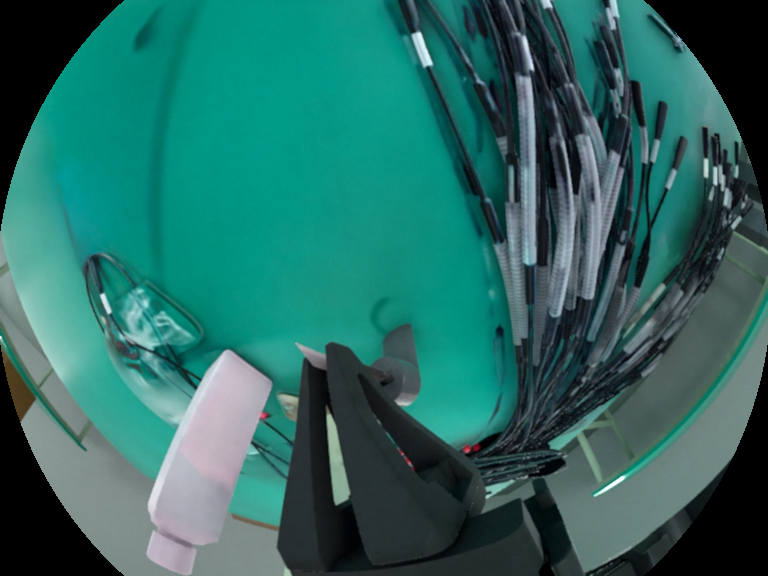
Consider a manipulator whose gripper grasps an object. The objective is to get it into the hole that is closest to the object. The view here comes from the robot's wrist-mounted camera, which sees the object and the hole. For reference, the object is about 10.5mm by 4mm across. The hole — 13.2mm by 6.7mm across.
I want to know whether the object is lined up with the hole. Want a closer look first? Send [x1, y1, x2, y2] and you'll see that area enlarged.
[330, 330, 430, 430]
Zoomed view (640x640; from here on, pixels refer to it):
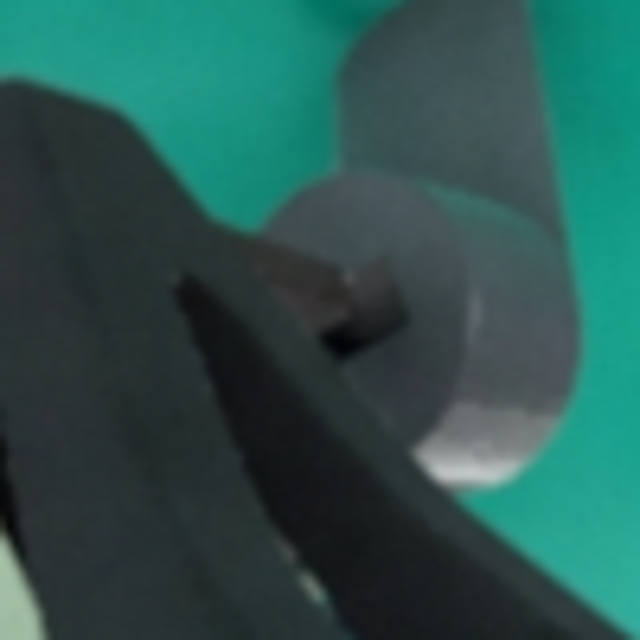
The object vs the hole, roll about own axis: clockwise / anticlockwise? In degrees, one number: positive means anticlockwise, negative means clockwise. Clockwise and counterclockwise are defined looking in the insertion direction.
1
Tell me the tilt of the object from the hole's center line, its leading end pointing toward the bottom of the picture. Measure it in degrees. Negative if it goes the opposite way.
3
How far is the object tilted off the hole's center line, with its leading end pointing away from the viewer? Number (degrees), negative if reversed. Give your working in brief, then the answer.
If it were straight, the object would be seen about 41° from end-on
It's seen about 30° from end-on
Its tail end leans 41 - 30 = 11° toward the viewer, so its leading end points away from the viewer
Answer: 11
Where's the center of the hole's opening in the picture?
(340, 322)
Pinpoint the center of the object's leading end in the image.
(306, 318)
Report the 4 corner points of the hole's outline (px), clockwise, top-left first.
(273, 323), (386, 251), (411, 321), (294, 392)
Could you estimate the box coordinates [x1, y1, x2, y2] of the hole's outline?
[273, 251, 411, 392]
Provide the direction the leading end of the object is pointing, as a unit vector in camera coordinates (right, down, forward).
[0.46, 0.44, 0.78]
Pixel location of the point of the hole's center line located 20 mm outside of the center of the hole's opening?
(172, 285)
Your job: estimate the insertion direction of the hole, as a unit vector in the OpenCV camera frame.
[0.62, 0.39, 0.68]
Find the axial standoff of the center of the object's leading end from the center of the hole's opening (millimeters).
3.8 mm
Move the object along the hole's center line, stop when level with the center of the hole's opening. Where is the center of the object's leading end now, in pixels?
(335, 324)
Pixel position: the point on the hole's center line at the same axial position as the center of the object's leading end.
(310, 316)
